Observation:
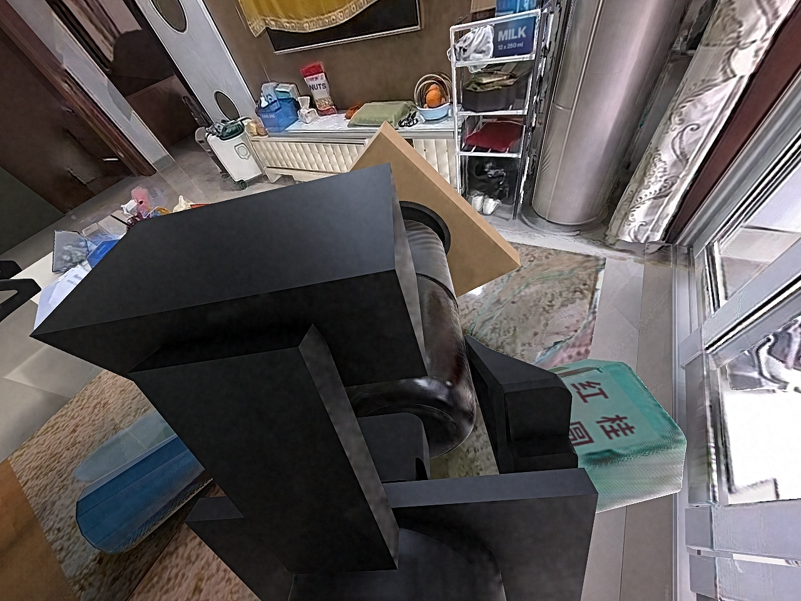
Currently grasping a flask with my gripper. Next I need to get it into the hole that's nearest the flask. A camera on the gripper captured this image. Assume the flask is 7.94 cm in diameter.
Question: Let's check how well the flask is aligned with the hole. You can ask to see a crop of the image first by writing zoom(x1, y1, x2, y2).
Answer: zoom(260, 150, 630, 520)
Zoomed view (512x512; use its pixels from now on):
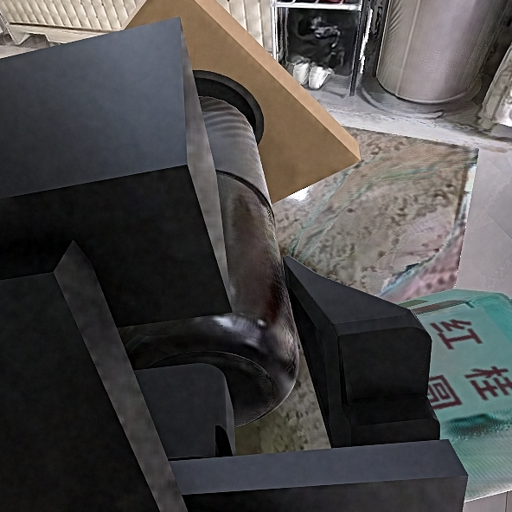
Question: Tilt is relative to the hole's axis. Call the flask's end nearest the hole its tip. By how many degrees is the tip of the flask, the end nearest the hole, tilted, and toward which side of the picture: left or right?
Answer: 4.9° to the left
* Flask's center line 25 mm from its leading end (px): (200, 167)
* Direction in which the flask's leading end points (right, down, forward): [0.01, -0.58, 0.82]
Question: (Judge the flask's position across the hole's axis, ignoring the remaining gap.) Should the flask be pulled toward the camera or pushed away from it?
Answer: pushed
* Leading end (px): (200, 150)
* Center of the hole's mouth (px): (200, 125)
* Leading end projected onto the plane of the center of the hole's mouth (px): (204, 124)
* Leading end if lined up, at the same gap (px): (195, 151)
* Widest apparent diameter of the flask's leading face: 111 px
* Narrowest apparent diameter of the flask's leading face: 101 px
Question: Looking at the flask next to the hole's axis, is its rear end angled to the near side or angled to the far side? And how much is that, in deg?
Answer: 19.4° to the near side
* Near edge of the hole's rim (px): (209, 78)
